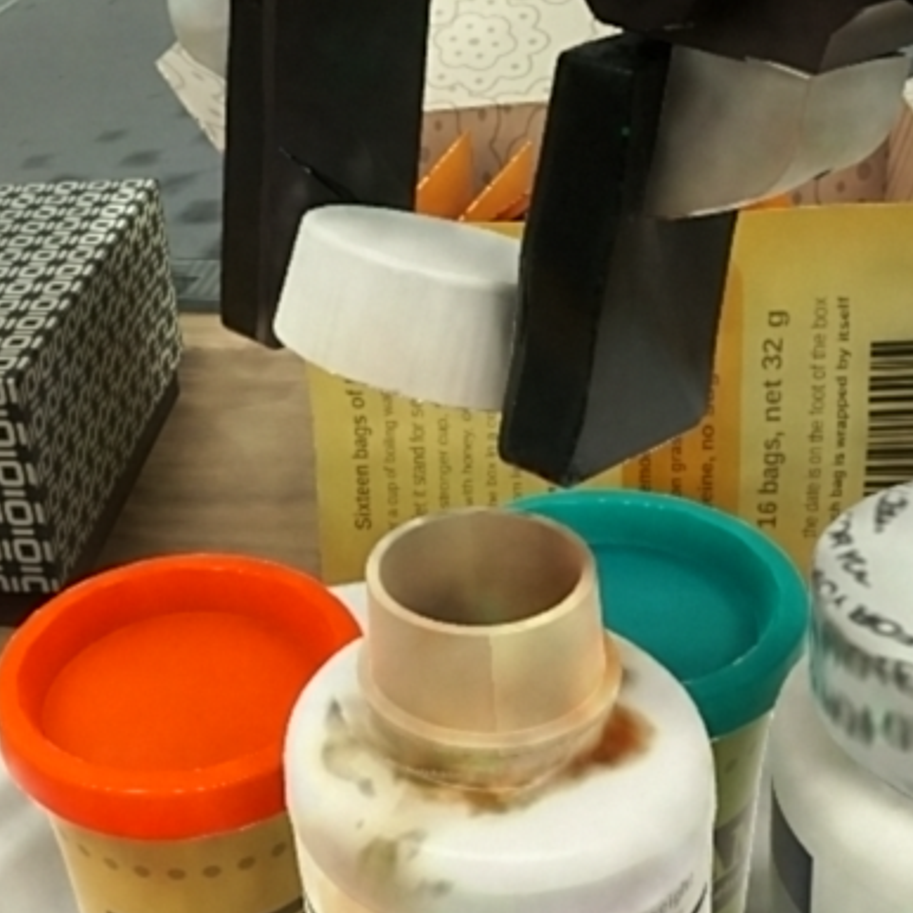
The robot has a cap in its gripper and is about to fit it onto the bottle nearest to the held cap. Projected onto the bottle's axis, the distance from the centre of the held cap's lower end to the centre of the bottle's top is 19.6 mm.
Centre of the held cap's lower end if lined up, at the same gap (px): (468, 383)
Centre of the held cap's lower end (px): (416, 361)

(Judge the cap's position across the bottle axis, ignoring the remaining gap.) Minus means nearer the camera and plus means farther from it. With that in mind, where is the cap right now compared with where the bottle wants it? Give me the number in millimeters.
+5.0 mm

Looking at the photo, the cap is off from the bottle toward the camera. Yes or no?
No
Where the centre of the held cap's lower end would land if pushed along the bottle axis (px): (429, 537)
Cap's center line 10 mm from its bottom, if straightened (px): (409, 262)

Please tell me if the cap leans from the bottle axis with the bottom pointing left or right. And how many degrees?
Left, 18°

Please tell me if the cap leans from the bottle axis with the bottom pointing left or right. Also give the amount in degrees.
Left, 18°

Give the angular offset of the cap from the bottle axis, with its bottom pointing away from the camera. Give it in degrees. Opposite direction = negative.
-12
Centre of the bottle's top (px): (478, 564)
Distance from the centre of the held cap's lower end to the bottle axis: 6.7 mm
